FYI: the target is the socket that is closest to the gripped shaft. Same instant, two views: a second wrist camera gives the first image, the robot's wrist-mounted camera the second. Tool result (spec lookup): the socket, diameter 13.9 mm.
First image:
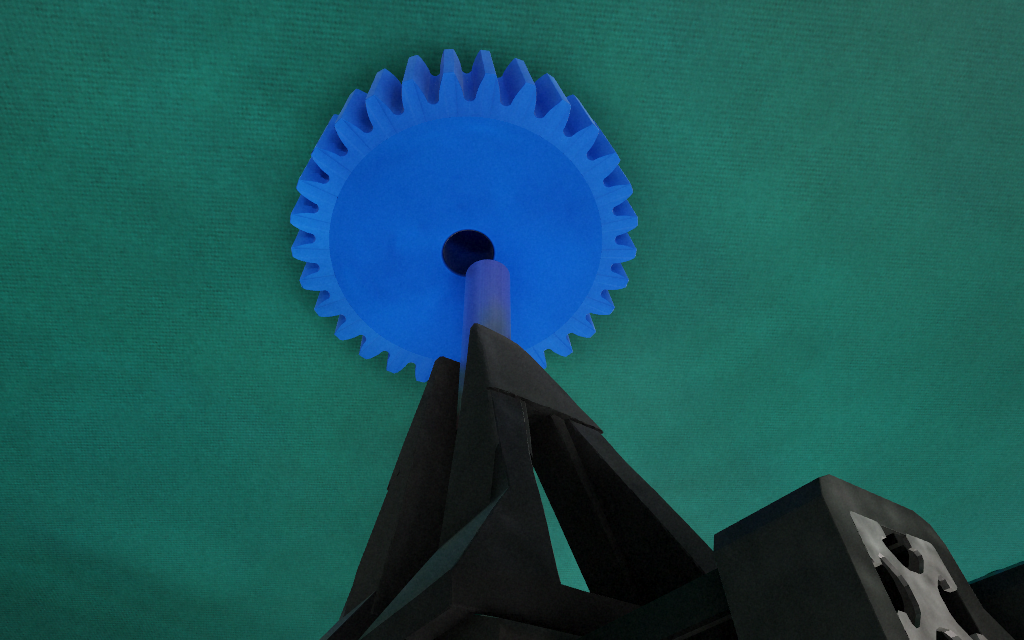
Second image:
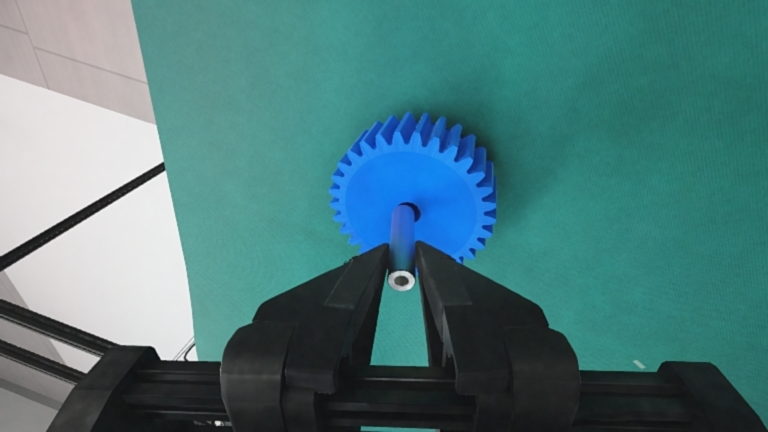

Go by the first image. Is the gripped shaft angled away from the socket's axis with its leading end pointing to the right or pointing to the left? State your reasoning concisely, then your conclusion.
Leading end at (487, 275)
10 mm back along its center line: (487, 300)
If it were straight, that would be at (489, 294)
The difference has a component of 2.9 px to the left
At about 3.83 px/mm, that's 2.9 / 3.83 = 0.8 mm
Its tail end leans asin(0.8 / 10) = 5° that way, so its leading end points to the right
So: right
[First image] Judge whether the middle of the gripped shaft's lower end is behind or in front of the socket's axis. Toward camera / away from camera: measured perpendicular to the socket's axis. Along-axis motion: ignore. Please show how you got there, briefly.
The first image: leading end at (487, 275), socket at (468, 253)
The second image: leading end at (403, 214), socket at (408, 213)
Let g be the gap along the axis, d the offset away from the first image's camera, and s the offset to the right in the first image
s ≈ 4.9 mm
In the first image it looks 6.3 mm out along the axis: 0.46 g + 0.89 d - 0.03 s = 6.3
In the second image it looks 1.4 mm out along the axis: 0.58 g - 0.64 d - 0.5 s = 1.4
Solving: g = 9.3 mm, d = 2.4 mm
So: behind
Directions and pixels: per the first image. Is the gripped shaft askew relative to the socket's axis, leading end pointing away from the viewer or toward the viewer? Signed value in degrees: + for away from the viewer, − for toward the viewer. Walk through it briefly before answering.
Leading end at (487, 275)
10 mm back along its center line: (487, 300)
If it were straight, that would be at (489, 294)
The difference has a component of 5.9 px away from the viewer
At about 3.28 px/mm, that's 5.9 / 3.28 = 1.8 mm
Its tail end leans asin(1.8 / 10) = 10° that way, so its leading end points toward the viewer
So: -10
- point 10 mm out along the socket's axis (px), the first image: (469, 270)
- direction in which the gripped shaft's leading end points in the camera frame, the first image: [-0.01, -0.69, 0.72]
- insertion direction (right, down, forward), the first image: [-0.08, -0.54, 0.83]
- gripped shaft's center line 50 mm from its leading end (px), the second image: (401, 275)
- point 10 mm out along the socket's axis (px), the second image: (404, 223)
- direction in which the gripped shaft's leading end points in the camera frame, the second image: [0.06, -0.53, 0.84]
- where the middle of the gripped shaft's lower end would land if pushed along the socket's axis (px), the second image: (406, 205)
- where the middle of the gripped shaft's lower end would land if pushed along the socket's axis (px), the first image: (486, 260)
